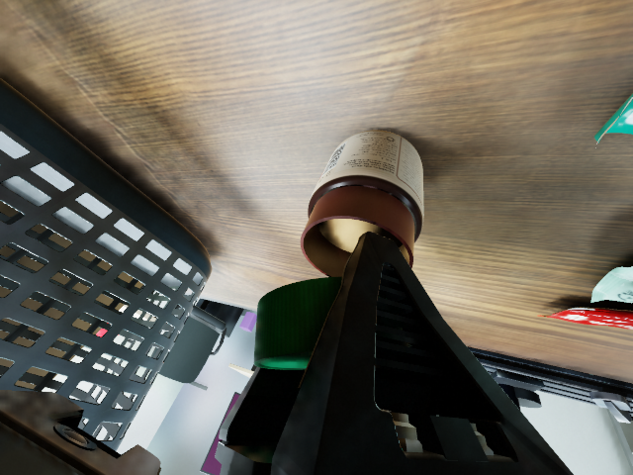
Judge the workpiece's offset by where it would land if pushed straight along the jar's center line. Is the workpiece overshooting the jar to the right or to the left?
left
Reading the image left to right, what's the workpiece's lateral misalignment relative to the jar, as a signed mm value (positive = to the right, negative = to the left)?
-5.6 mm
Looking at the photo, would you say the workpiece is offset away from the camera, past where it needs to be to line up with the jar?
Yes
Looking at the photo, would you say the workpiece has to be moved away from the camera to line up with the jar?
No
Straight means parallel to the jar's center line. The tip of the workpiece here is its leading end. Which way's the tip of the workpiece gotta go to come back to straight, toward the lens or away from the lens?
Away
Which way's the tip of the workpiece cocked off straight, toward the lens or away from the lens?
Toward
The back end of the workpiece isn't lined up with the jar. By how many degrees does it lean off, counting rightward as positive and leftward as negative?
+20°
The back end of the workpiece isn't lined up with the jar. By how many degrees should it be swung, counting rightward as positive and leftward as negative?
-20°
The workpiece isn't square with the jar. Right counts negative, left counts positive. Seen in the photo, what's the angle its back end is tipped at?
-20°
